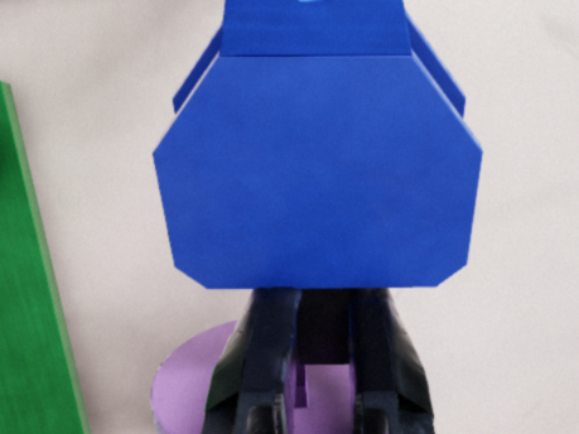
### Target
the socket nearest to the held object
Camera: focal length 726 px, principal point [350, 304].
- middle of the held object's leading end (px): [324, 330]
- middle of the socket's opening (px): [275, 375]
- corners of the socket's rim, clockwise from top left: [246, 347], [304, 344], [309, 407], [243, 411]
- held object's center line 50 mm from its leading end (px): [319, 147]
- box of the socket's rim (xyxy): [243, 344, 309, 411]
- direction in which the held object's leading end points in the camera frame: [-0.01, 0.75, 0.66]
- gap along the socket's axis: 12.8 mm
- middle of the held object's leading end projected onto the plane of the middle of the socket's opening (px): [325, 372]
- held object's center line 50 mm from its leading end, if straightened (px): [319, 129]
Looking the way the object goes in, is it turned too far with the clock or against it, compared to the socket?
With it
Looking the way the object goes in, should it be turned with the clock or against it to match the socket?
Against it
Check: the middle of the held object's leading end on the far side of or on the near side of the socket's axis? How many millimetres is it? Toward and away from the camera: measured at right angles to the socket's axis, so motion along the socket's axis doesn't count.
far side, 0.2 mm
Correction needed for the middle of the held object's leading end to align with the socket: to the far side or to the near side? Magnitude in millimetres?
near side, 0.2 mm
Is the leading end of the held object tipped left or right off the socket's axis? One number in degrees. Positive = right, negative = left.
+1
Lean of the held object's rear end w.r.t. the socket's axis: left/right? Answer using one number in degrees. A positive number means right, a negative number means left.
-1
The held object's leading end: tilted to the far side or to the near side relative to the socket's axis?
far side
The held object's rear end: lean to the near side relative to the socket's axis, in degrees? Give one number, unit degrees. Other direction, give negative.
+11
